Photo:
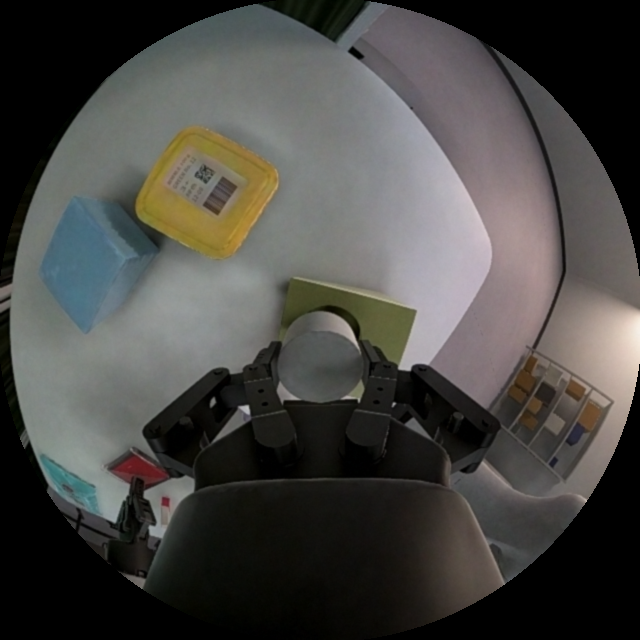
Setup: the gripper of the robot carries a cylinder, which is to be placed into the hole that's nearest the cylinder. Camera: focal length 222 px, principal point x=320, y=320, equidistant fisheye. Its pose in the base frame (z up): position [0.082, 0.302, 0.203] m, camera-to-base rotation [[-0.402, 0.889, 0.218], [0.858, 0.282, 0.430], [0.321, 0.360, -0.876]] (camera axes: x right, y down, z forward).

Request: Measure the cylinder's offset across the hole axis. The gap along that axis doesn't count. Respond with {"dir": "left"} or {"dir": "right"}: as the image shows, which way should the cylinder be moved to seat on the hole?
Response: {"dir": "right"}

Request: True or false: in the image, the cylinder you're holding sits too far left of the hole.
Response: True

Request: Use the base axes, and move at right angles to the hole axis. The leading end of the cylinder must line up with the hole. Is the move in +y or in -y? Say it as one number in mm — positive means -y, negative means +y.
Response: -4.6

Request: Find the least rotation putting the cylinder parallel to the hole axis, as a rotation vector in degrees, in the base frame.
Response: [9, -4, -2]

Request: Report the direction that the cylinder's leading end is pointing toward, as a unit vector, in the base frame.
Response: [-0.09, 0.30, -0.95]

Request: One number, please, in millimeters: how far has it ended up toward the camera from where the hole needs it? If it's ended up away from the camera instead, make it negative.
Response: -2.5 mm

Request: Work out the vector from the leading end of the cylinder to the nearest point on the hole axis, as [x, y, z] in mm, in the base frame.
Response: [-3.4, 4.6, 2.3]

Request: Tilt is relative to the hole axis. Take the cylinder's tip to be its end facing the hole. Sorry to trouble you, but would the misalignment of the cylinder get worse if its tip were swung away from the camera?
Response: No

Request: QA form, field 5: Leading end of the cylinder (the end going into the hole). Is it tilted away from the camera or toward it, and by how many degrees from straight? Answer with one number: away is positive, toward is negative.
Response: -6°
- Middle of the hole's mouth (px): x=328, y=338
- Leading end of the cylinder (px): x=319, y=344
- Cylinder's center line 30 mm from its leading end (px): x=320, y=365
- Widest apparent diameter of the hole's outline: 66 px
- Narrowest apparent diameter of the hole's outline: 63 px
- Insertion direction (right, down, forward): [0.10, -0.19, 0.98]

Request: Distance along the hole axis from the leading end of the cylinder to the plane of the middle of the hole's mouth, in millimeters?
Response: Unclear from this far: roughly 3 to 23 mm. A closer look would settle it.
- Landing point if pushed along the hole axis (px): x=321, y=339
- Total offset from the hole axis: 6.2 mm
